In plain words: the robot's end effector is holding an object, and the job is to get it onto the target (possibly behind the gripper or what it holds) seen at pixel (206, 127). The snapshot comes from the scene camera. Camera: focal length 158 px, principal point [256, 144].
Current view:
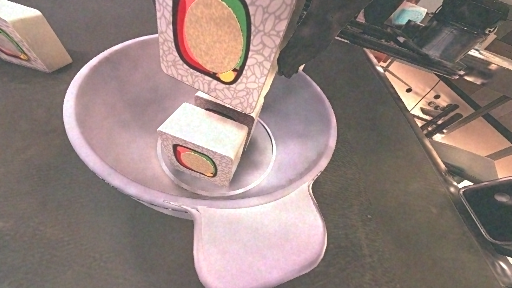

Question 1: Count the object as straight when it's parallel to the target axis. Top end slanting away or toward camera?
away

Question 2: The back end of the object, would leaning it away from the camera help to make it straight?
No

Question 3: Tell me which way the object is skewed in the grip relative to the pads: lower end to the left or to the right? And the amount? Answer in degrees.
1 degree right

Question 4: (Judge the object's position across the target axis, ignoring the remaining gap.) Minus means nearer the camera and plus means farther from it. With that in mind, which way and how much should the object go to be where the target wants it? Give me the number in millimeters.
-14 mm

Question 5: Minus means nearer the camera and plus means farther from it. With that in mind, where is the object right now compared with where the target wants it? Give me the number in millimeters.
+14 mm

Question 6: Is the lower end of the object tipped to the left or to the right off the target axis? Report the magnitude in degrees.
7 degrees left

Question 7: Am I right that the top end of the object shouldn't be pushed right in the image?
Yes

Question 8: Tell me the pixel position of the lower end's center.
[222, 106]

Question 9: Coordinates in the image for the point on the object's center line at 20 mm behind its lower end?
[230, 69]

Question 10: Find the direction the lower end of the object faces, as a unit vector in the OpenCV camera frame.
[-0.32, 0.66, 0.68]

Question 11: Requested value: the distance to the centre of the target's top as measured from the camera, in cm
8.0 cm

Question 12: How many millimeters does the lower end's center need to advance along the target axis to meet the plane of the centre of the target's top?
2 mm

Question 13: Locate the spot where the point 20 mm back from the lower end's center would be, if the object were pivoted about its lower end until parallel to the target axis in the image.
[225, 70]

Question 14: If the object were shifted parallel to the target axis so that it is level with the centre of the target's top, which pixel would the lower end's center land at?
[222, 109]

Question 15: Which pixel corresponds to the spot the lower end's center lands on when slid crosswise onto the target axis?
[206, 124]

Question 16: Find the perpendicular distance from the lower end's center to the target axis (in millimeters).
16
